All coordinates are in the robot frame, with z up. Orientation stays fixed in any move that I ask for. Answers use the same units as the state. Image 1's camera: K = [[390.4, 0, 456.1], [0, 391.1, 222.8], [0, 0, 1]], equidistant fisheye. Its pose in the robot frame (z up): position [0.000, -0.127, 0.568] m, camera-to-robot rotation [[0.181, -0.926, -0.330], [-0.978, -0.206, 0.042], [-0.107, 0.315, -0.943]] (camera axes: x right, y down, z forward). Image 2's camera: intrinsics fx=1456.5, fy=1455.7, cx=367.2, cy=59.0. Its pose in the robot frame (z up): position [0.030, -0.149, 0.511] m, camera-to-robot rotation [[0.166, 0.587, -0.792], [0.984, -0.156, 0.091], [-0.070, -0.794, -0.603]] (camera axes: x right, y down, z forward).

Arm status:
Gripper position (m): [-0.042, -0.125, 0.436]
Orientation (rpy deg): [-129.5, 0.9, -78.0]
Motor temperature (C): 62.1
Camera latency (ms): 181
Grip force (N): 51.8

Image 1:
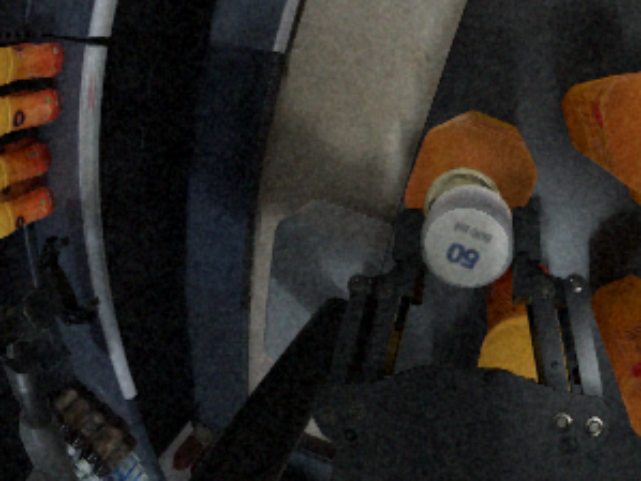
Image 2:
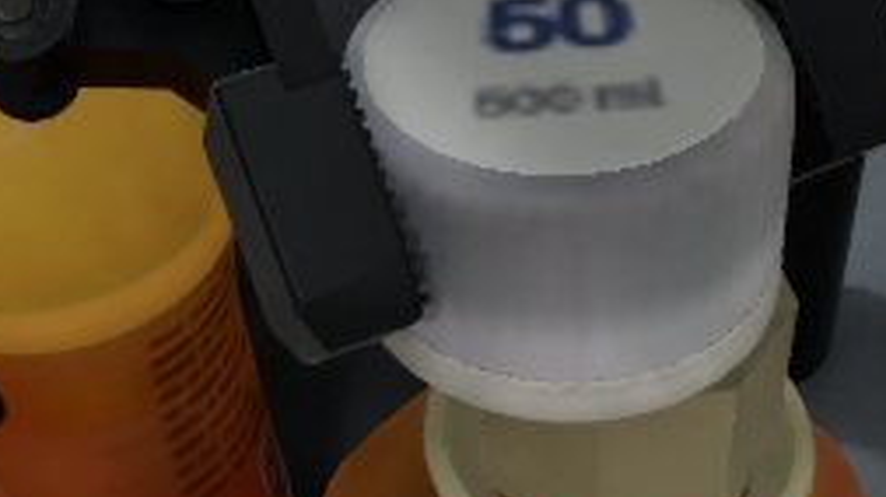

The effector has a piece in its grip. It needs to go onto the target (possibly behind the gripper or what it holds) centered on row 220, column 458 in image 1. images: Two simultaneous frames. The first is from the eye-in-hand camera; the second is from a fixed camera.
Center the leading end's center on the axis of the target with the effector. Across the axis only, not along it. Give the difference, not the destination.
[0.000, 0.005, 0.000]
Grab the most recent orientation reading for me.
[-129.5, 0.9, -78.0]
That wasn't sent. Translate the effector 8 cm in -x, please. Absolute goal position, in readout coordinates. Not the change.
[-0.122, -0.125, 0.436]
